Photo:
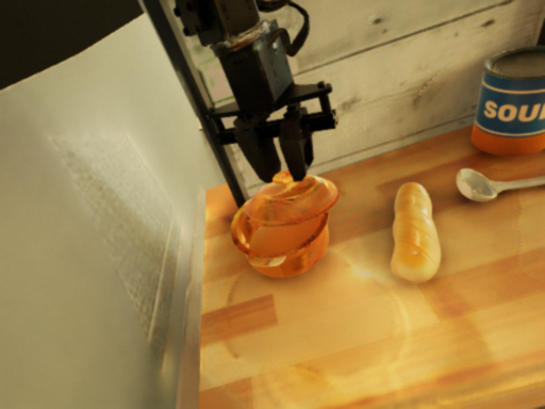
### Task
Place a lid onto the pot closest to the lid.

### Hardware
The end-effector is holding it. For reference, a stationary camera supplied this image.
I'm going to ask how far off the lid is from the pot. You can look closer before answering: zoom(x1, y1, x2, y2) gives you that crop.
zoom(140, 120, 400, 380)
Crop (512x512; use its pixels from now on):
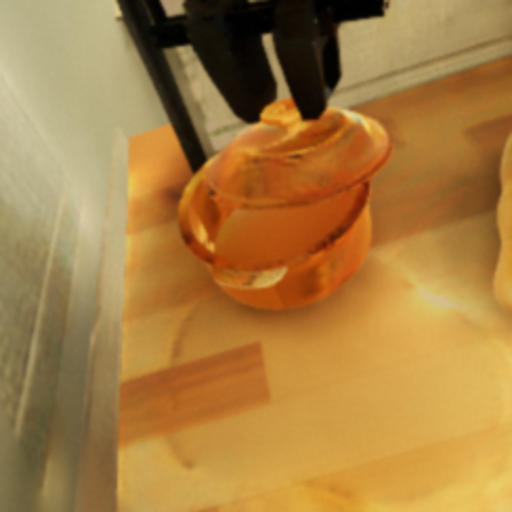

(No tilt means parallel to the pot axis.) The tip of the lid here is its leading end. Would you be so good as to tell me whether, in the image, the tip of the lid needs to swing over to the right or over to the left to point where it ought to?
It needs to swing 3.0° over to the right.

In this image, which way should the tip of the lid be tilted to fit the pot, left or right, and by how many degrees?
Right, 3.0 degrees

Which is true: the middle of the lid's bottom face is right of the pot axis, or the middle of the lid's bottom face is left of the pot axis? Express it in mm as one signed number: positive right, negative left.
15.6

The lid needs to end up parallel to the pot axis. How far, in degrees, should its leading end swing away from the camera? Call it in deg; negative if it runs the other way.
13.8

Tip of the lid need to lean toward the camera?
No
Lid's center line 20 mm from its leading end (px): [286, 116]
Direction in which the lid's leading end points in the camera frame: [0.26, 0.86, 0.44]
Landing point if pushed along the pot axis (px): [303, 179]
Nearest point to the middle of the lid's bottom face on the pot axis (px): [263, 169]
